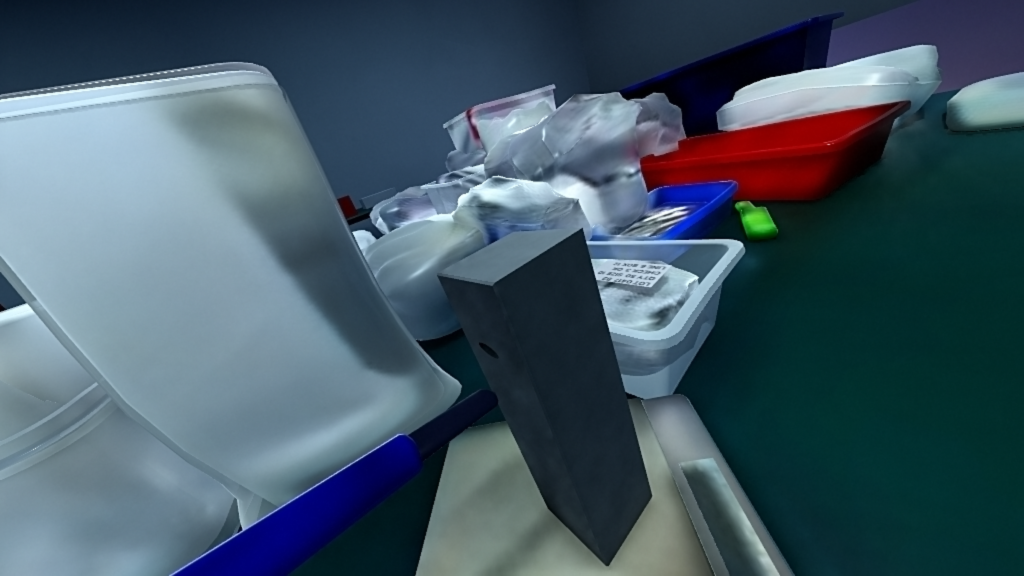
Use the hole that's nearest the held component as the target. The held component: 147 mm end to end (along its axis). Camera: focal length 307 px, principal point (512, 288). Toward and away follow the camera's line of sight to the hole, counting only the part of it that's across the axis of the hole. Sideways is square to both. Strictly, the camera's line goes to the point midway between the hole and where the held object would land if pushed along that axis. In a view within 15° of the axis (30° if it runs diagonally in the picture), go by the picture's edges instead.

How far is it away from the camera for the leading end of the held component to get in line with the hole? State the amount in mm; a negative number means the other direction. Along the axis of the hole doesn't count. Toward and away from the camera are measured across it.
+6.2
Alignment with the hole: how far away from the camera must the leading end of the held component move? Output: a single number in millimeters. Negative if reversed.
+6.2
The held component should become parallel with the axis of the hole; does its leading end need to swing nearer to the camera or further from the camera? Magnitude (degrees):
nearer, 5°
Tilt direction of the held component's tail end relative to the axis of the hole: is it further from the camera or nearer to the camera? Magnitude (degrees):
nearer, 5°
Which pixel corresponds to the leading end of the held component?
(495, 392)
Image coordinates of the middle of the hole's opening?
(488, 350)
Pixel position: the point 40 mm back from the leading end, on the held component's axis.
(293, 531)
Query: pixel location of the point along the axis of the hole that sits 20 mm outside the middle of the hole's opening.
(421, 401)
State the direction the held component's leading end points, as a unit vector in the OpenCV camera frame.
[0.76, -0.36, 0.54]
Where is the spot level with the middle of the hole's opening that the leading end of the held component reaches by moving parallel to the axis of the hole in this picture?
(516, 374)
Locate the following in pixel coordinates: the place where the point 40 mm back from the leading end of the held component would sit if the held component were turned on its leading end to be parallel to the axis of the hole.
(310, 550)
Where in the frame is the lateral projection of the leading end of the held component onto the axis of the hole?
(467, 366)
